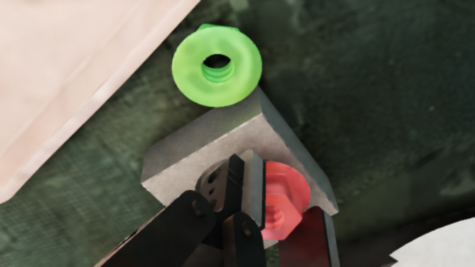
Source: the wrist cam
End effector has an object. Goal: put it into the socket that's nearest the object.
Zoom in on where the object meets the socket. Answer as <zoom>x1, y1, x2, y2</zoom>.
<zoom>110, 37, 340, 267</zoom>
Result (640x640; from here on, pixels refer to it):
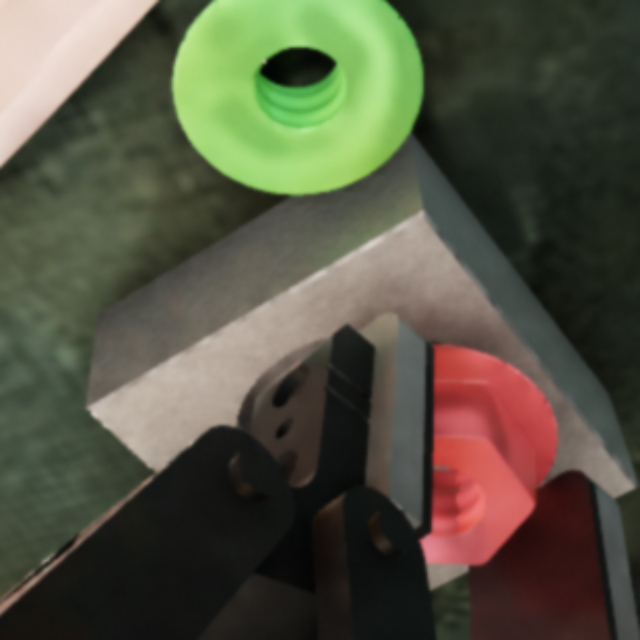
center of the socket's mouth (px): (367, 433)
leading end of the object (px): (438, 435)
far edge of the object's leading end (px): (448, 520)
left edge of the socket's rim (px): (237, 452)
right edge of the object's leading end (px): (557, 430)
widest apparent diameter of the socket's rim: 263 px
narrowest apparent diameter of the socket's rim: 195 px
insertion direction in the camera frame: [-0.07, -0.58, 0.81]
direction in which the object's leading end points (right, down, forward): [0.08, -0.57, 0.81]
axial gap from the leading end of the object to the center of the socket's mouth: 9 mm
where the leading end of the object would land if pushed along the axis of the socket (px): (430, 391)
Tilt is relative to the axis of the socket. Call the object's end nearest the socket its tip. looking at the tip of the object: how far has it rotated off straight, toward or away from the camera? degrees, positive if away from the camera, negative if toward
+2°
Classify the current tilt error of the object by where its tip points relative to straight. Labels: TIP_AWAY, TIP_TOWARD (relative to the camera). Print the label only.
TIP_AWAY
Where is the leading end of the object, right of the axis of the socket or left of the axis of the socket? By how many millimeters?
10 mm right
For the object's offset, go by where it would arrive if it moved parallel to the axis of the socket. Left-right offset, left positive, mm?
-10 mm
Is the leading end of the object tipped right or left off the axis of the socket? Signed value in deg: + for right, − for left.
9
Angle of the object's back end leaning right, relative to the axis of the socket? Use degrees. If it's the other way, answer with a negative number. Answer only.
-9
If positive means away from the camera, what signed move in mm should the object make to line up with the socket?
+6 mm
